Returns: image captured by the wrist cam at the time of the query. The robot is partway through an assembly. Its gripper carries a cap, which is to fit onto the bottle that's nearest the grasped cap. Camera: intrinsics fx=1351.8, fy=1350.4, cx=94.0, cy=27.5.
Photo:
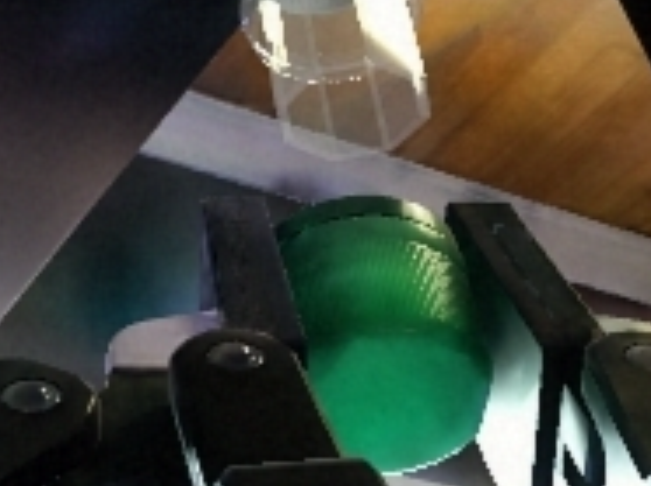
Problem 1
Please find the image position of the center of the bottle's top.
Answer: [353, 111]

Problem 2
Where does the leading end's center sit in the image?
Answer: [355, 271]

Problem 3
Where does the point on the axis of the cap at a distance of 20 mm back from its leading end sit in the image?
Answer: [381, 402]

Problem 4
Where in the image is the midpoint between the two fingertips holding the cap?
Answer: [349, 272]

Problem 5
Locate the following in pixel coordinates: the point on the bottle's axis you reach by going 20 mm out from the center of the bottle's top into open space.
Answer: [378, 235]

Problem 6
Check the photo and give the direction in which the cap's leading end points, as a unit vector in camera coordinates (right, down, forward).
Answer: [0.01, -0.57, 0.82]

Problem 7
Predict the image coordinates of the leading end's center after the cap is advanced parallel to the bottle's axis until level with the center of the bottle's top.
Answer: [328, 127]

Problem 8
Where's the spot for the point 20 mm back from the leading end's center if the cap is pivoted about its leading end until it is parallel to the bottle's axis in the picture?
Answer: [383, 421]

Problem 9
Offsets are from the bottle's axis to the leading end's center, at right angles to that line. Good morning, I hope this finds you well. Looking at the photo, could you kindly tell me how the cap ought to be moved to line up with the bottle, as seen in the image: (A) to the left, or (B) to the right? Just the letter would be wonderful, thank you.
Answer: B

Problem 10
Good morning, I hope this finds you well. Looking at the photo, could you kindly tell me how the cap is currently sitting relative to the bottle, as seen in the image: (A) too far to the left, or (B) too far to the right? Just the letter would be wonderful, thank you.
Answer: A

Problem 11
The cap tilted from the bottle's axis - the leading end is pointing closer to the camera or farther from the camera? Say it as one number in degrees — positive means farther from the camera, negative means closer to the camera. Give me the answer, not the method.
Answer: 11

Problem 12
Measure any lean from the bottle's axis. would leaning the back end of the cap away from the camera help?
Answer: yes

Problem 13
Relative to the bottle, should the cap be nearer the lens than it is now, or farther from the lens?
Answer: Nearer

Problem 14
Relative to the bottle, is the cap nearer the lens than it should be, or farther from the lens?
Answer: Farther

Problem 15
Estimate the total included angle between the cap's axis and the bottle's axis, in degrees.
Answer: 11°
